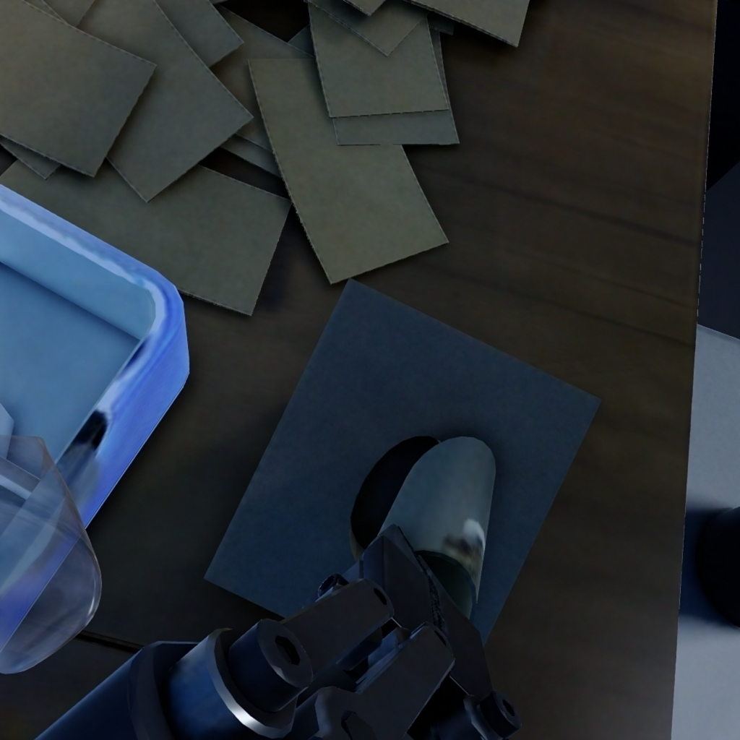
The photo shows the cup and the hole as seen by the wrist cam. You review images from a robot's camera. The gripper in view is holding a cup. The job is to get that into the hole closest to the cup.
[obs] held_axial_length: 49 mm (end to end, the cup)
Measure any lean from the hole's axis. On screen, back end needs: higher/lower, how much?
Higher, 29°
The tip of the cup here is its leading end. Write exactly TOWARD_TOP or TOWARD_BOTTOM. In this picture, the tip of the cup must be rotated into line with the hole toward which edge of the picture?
TOWARD_BOTTOM
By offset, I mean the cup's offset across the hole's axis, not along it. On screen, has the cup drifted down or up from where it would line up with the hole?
Up
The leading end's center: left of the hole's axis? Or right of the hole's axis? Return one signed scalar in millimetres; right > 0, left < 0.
11.5
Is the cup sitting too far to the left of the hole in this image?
No
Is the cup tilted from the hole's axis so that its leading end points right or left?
Right
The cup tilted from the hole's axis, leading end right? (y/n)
Yes
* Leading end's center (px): [447, 485]
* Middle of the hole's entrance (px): [402, 505]
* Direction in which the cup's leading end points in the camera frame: [0.26, -0.48, 0.84]
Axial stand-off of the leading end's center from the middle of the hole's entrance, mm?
Unclear from nearly end-on: about 0 to 21 mm. A look from the side would help.
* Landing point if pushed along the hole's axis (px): [443, 480]
